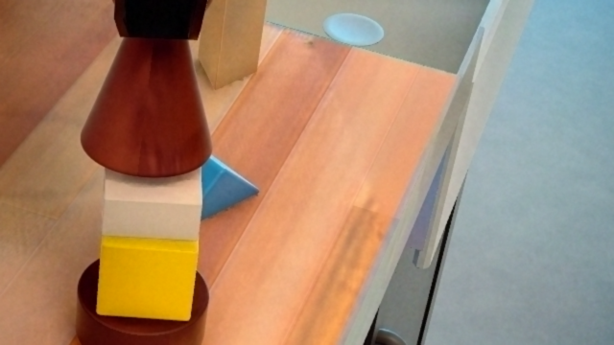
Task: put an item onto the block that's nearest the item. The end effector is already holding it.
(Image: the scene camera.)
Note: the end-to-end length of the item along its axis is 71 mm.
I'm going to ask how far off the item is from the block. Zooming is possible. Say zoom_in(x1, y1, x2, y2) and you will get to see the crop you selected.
zoom_in(20, 0, 280, 260)
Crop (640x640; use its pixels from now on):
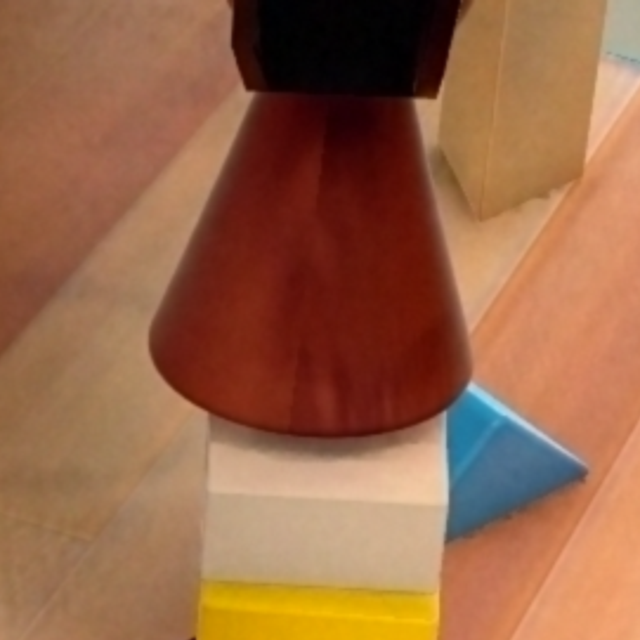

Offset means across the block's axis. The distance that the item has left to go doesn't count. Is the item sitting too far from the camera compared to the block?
Yes

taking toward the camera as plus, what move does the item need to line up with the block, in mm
+9.3 mm

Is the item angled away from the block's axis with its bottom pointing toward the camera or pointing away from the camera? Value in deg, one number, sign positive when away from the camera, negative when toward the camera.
-6

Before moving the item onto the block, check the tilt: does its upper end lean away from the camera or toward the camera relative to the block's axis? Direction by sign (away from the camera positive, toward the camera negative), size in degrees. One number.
6
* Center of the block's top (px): (328, 423)
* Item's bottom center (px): (311, 359)
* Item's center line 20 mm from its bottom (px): (324, 213)
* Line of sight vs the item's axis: 60 deg
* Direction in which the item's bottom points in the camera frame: [-0.13, 0.86, 0.50]
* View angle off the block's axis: 54 deg
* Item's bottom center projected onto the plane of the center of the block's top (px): (309, 375)
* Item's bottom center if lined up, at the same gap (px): (330, 406)
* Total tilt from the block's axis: 6 deg
